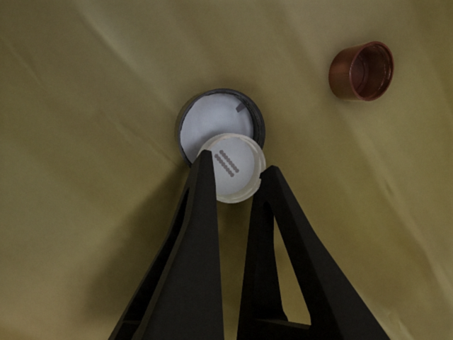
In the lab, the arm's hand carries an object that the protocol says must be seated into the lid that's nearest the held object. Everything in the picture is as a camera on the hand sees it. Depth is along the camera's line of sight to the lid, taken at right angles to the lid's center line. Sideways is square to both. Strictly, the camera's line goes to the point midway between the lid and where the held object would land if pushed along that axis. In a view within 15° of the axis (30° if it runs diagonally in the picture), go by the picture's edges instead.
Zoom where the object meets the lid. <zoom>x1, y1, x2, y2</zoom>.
<zoom>120, 0, 370, 250</zoom>
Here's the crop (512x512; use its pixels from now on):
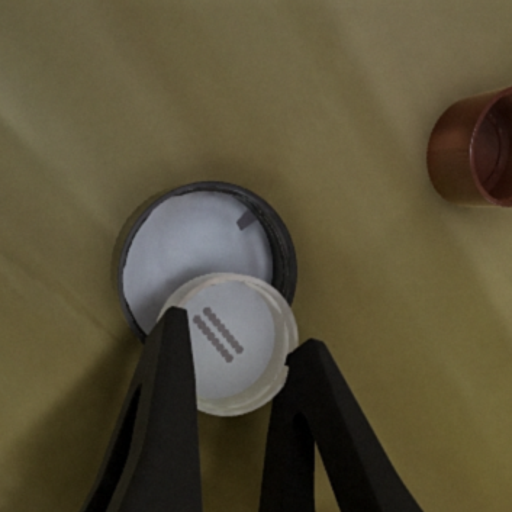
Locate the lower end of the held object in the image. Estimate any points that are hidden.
[217, 338]
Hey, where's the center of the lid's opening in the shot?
[212, 279]
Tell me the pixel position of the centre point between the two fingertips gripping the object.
[237, 335]
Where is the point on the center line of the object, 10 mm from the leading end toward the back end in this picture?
[232, 346]
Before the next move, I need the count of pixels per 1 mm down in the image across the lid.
4.4
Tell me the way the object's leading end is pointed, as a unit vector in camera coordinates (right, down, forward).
[-0.32, -0.18, 0.93]
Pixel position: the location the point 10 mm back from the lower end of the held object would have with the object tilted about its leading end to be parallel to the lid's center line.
[232, 350]
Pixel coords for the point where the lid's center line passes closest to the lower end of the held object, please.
[217, 281]
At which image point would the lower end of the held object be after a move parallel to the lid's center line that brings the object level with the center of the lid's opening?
[212, 335]
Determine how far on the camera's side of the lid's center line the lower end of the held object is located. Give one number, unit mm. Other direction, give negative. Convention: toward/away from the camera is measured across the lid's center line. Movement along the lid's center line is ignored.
-7
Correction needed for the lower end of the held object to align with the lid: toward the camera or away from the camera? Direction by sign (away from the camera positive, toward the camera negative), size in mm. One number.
-7
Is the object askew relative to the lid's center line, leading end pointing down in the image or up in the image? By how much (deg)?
Down, 4°
